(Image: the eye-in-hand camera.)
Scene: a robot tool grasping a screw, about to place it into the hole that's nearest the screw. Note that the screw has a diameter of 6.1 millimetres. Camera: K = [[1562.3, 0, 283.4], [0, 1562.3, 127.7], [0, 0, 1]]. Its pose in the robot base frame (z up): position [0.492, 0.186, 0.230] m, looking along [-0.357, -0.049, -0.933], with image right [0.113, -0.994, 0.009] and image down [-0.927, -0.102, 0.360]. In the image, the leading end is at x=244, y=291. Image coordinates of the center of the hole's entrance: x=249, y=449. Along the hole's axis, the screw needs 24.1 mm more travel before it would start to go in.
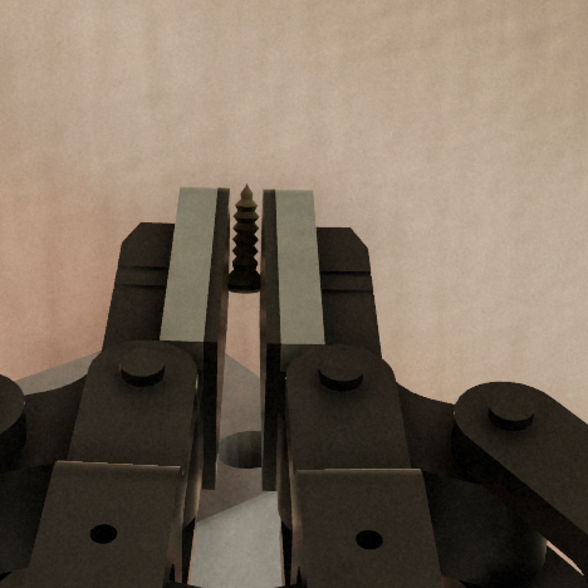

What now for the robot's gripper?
Tilt the screw's tail end 4 deg left and 15 deg towards the camera, pivoting on its leading end. Move the screw 2 mm towards the camera. Then push it straight in.
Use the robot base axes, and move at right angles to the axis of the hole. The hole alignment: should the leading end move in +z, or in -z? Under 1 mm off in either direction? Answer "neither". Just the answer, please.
+z
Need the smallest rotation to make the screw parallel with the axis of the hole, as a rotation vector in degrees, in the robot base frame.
[2, -15, 4]
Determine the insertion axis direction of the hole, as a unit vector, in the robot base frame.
[-0.99, -0.15, 0.00]
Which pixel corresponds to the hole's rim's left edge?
x=215, y=451
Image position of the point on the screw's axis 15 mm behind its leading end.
x=247, y=183
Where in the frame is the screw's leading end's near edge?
x=244, y=295
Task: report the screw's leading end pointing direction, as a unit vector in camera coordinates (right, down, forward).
[-0.03, 0.99, 0.10]
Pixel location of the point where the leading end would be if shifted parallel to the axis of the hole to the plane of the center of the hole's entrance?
x=251, y=441
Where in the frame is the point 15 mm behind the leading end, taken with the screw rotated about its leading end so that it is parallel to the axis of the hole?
x=238, y=191
